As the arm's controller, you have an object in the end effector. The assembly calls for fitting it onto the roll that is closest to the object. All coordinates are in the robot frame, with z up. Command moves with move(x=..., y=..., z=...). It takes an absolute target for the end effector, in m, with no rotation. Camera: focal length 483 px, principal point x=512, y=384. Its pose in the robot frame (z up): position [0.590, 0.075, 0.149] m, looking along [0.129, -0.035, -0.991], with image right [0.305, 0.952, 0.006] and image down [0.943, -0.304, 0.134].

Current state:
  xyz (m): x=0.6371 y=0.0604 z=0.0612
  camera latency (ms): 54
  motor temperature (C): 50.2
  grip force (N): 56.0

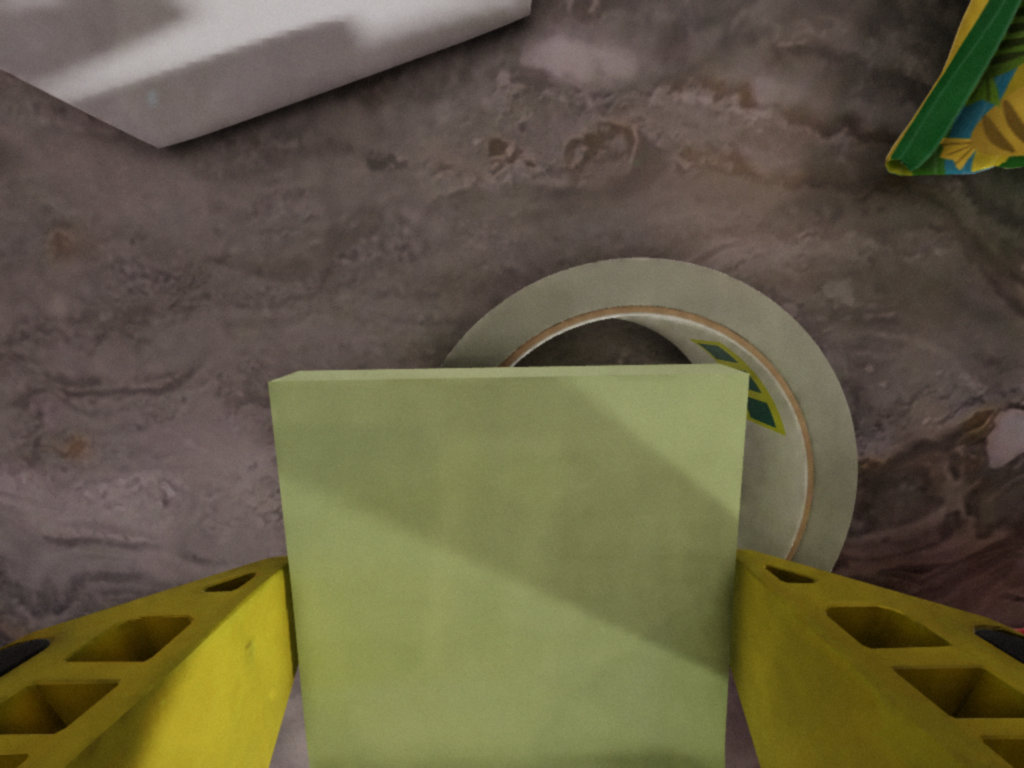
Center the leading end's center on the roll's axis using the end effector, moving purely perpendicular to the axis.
move(x=0.6366, y=0.0883, z=0.0612)

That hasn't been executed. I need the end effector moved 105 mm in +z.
move(x=0.6371, y=0.0604, z=0.1662)
